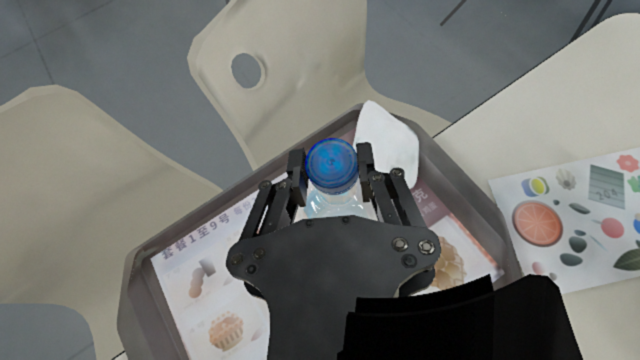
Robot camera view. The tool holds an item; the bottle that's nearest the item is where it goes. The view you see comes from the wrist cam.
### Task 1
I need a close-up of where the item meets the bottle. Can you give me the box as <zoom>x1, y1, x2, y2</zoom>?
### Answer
<zoom>290, 100, 390, 200</zoom>
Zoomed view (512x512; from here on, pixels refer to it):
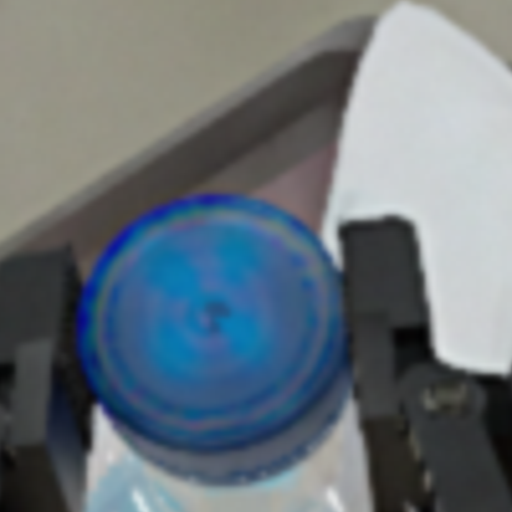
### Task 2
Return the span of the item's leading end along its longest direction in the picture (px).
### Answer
259
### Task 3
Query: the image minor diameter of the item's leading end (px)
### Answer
242
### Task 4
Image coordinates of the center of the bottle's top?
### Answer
(239, 401)
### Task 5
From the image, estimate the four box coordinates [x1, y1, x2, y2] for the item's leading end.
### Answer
[99, 243, 356, 489]
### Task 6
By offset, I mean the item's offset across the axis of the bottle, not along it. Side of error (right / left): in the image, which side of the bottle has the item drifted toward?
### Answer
Left
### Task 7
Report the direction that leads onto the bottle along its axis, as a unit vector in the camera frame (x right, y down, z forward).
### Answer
[0.07, 0.34, 0.94]
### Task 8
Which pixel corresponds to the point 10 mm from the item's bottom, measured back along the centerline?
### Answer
(217, 336)
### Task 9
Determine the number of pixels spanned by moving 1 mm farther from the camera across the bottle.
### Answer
7.7
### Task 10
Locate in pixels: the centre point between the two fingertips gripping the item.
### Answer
(212, 271)
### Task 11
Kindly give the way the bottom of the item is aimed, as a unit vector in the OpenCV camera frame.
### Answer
[0.16, 0.29, 0.95]
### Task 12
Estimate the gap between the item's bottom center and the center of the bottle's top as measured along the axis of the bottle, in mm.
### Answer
3.7
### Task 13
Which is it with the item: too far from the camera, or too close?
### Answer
Too far from the camera, 3.7 mm.
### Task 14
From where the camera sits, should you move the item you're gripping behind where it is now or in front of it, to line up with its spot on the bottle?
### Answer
In front
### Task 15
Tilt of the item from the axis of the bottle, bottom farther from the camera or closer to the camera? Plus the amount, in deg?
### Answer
3 deg farther
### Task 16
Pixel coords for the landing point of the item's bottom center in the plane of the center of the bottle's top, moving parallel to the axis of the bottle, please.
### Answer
(227, 374)
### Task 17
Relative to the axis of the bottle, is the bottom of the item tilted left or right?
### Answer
Right
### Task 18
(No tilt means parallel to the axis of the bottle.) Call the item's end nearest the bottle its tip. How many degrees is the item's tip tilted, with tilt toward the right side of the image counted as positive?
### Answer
5°
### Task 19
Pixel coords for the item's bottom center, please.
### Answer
(226, 363)
